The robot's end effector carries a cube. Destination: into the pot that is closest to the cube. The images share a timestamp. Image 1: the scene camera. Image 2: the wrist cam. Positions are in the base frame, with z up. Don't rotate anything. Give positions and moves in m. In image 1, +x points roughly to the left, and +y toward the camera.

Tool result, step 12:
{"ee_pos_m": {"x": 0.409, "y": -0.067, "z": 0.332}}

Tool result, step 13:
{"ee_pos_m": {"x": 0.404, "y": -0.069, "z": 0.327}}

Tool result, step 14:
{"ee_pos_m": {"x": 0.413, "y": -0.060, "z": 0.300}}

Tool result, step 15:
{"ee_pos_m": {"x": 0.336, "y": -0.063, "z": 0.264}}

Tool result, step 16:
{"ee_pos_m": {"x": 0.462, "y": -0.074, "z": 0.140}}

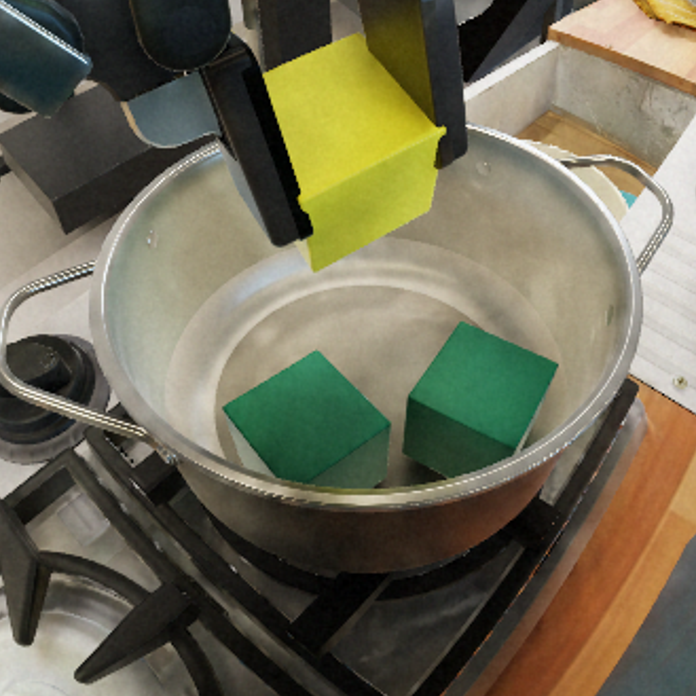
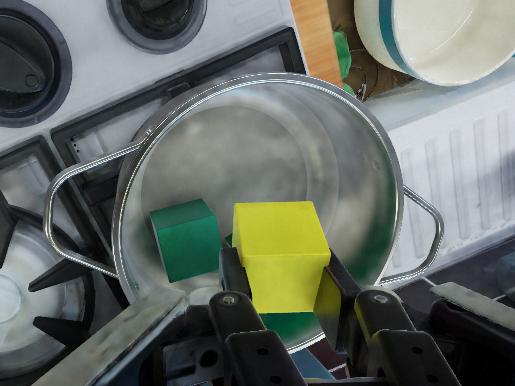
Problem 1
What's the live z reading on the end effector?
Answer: 0.140
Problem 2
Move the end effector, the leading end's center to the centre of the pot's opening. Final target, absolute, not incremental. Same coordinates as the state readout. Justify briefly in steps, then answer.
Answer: Now at {"x": 0.462, "y": -0.074, "z": 0.140}
Move by {"x": -0.006, "y": 0.003, "z": -0.012}
x: 0.462 - 0.006 = 0.456
y: -0.074 + 0.003 = -0.071
z: 0.140 - 0.012 = 0.128
So: {"x": 0.456, "y": -0.071, "z": 0.128}
